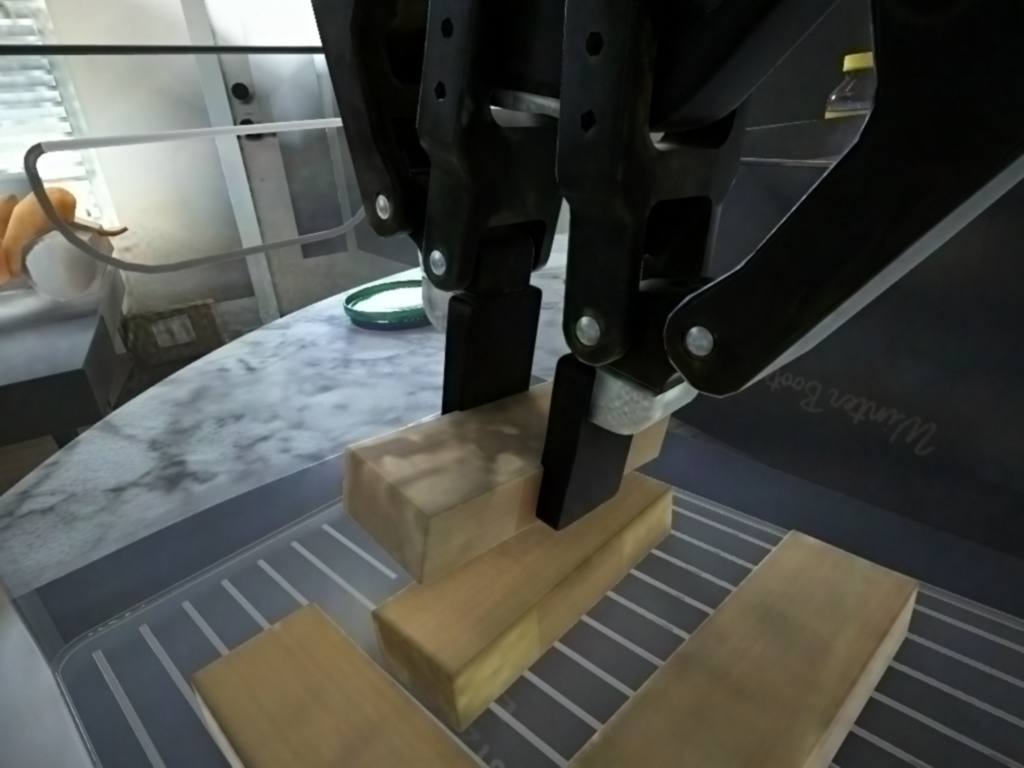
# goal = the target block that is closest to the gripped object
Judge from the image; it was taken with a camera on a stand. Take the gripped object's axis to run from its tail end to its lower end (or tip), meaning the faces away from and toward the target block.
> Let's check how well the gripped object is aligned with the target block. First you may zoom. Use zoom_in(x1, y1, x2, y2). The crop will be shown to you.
zoom_in(250, 258, 760, 768)
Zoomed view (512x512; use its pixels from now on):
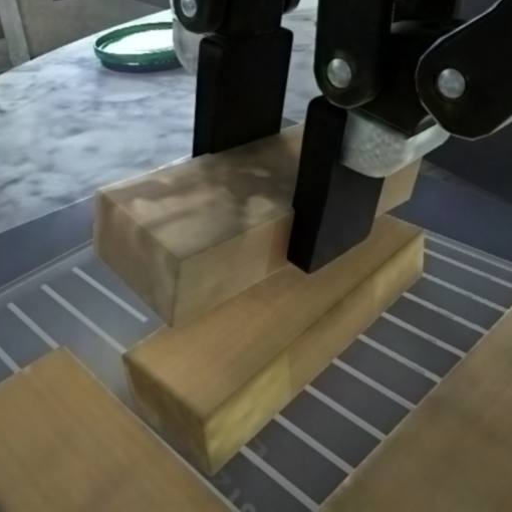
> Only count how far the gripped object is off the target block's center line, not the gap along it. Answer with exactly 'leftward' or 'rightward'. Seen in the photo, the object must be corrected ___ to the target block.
rightward
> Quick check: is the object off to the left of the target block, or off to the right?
It's off to the left.
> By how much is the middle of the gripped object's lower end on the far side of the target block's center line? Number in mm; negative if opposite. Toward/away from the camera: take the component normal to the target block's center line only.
+3.3
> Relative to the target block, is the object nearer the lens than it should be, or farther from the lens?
Farther
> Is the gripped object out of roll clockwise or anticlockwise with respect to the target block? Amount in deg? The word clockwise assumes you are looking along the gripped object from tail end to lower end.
Clockwise, 1 degree
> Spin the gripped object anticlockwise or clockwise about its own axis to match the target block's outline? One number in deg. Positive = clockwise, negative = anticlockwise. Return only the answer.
-1
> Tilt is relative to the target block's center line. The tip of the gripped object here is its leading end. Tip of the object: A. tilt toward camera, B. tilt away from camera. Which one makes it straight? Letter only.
A
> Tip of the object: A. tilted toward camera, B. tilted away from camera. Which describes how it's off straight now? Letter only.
B
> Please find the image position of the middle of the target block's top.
[289, 284]
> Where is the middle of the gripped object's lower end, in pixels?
[272, 222]
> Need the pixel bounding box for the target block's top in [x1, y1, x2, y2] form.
[117, 196, 427, 424]
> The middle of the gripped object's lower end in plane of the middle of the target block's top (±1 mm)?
No
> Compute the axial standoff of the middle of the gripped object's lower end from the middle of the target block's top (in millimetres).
14.6 mm
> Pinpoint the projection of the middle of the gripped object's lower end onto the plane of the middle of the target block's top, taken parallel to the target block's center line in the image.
[276, 276]
